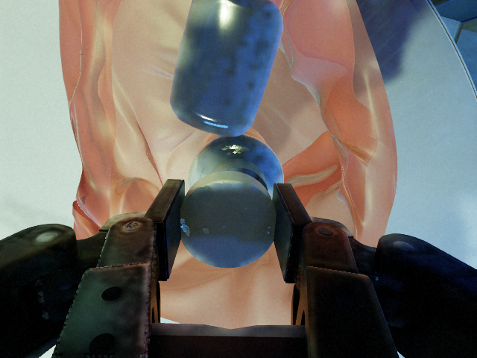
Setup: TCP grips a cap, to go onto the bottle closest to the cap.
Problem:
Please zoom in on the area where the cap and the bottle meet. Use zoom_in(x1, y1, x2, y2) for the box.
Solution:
zoom_in(160, 140, 290, 270)
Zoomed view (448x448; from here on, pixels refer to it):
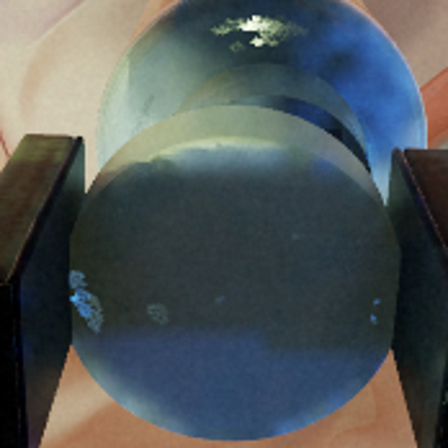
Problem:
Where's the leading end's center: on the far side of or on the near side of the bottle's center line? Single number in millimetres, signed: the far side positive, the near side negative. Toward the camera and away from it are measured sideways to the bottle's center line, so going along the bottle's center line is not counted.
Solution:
-0.6
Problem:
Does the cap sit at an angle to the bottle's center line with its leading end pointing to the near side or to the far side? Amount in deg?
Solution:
Near side, 3 deg
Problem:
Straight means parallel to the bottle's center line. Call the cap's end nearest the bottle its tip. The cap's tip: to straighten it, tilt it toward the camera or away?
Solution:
Away, by 3°.
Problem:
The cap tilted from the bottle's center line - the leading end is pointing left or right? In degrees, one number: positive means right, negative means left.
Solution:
0
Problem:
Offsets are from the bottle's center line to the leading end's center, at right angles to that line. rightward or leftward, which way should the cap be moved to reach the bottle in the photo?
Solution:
rightward
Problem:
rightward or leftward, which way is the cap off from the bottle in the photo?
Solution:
leftward
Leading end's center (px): [234, 255]
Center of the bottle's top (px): [267, 198]
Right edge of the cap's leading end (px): [392, 247]
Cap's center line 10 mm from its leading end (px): [233, 295]
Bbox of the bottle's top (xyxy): [158, 94, 374, 296]
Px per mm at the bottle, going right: 6.9
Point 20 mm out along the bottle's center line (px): [272, 256]
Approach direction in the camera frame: [-0.04, -0.30, 0.95]
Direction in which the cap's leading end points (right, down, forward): [-0.03, -0.35, 0.94]
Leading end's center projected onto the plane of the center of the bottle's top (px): [234, 196]
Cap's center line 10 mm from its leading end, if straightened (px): [234, 291]
